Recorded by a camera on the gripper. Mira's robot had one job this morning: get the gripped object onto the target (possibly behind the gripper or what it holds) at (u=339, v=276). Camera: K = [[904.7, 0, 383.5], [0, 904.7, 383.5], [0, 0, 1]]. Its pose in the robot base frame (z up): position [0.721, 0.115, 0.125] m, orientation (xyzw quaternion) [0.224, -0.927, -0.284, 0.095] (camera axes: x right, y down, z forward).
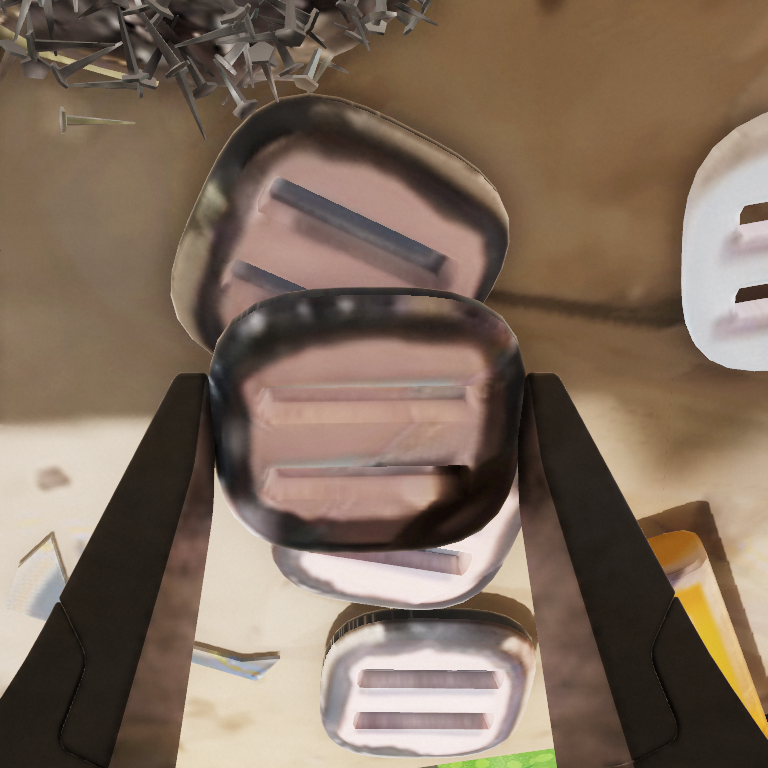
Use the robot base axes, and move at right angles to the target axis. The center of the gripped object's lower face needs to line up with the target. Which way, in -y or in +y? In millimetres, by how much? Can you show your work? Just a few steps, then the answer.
Move right ≈ -3.3 mm, along [-0.88, -0.48, 0.00]
Move away from the camera ≈ -18.1 mm, along [-0.48, 0.88, 0.00]
y: -3.3 × -0.48 + -18.1 × 0.88 = -14.3 mm
So: 14.3 mm -y
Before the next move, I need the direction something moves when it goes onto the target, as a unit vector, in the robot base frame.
[0.00, 0.00, -1.00]
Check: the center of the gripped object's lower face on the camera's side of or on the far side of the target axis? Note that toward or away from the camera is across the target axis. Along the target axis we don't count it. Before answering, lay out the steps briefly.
Leading end at [367, 416], target at [339, 276]
Gap along the axis ≈ 10.3 mm
Pushed straight on, it lands at [364, 377]
Its miss has a component of 102.2 px away from the camera
Scale that way ≈ 5.64 px/mm
Offset = 102.2 / 5.64 = 18.1 mm
So: Far side
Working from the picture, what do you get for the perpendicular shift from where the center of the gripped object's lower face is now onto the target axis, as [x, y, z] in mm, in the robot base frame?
[11.7, -14.3, 0.0]
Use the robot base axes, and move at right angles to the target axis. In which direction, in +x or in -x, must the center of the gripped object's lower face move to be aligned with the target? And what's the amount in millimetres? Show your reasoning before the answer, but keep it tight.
Move right ≈ -3.3 mm, along [-0.88, -0.48, 0.00]
Move away from the camera ≈ -18.1 mm, along [-0.48, 0.88, 0.00]
x: -3.3 × -0.88 + -18.1 × -0.48 = 11.6 mm
So: 11.6 mm +x
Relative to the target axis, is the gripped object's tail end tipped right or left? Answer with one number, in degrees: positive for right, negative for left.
0
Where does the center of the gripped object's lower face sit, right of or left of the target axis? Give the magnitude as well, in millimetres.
3.3 mm right
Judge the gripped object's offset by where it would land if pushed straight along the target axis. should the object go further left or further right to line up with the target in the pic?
further left
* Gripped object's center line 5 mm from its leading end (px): [368, 437]
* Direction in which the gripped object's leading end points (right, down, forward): [-0.04, -0.56, 0.83]
